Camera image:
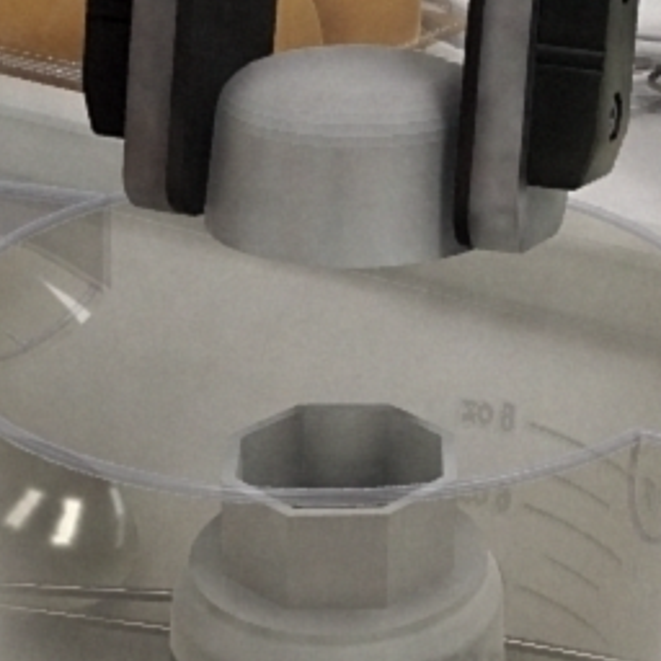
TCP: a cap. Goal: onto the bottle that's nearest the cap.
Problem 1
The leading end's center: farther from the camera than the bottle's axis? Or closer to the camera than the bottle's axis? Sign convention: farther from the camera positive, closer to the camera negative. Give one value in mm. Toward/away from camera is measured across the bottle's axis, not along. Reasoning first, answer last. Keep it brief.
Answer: Leading end at (358, 215), bottle at (341, 456)
Gap along the axis ≈ 25.3 mm
Pushed straight on, it lands at (355, 425)
Its miss has a component of 30.4 px farther from the camera
Scale that way ≈ 4.36 px/mm
Offset = 30.4 / 4.36 = 7.0 mm
Answer: +7.0
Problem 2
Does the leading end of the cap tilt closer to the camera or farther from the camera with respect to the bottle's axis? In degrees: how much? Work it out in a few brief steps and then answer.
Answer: If it were straight, the cap would be seen about 68° from end-on
It's seen about 71° from end-on
Its top leans 71 - 68 = 3° farther from the camera, so its leading end points closer to the camera
Answer: 3° closer
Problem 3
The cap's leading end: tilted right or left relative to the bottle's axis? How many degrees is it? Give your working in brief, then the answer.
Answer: Leading end at (358, 215)
10 mm back along its center line: (358, 126)
If it were straight, that would be at (360, 127)
The difference has a component of 1.7 px left
At about 9.61 px/mm, that's 1.7 / 9.61 = 0.2 mm
Its top leans asin(0.2 / 10) = 1° that way, so its leading end points right
Answer: 1° right
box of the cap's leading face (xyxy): [204, 170, 509, 267]
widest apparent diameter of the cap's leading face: 305 px
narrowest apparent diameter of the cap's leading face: 96 px
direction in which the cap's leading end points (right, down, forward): [-0.05, 0.96, 0.29]
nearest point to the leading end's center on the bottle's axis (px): (344, 240)
